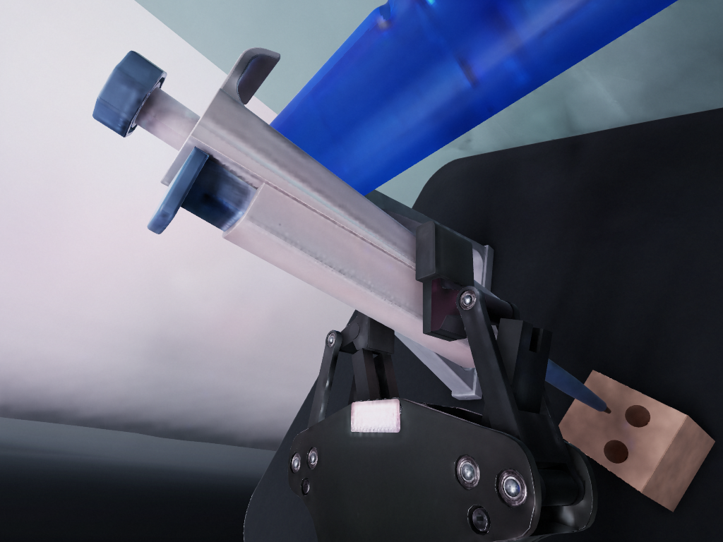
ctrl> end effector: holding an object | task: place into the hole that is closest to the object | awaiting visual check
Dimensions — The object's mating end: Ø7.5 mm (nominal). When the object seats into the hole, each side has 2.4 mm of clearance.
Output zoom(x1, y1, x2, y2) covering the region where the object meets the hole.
zoom(540, 370, 650, 480)
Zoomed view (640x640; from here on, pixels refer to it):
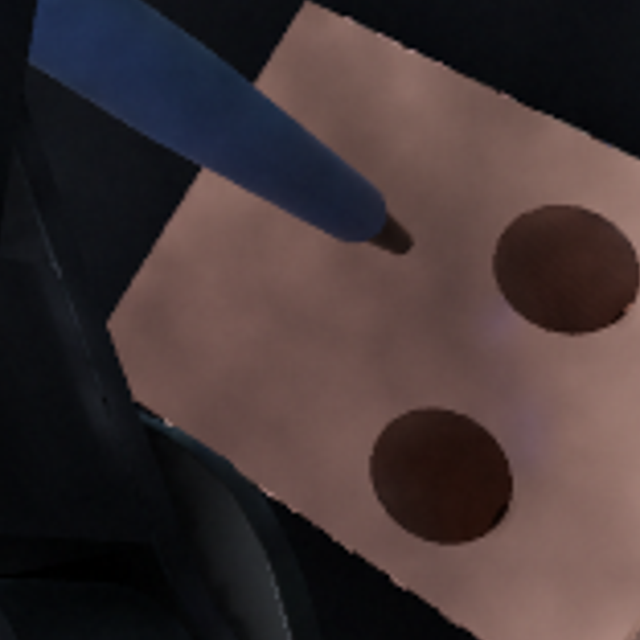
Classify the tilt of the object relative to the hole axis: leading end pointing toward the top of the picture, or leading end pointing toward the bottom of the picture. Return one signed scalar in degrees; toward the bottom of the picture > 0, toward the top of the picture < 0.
-1
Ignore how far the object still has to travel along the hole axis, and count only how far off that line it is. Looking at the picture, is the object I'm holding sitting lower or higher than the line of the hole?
lower
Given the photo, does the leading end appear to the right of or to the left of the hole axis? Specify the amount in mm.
Left, 5.6 mm
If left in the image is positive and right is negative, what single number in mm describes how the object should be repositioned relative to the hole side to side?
-5.6 mm
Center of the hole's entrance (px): (565, 268)
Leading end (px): (397, 240)
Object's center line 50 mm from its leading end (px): (109, 46)
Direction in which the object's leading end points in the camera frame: [0.74, 0.47, 0.47]
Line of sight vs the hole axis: 25°
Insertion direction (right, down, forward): [0.73, 0.50, 0.47]
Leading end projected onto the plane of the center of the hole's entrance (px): (534, 345)
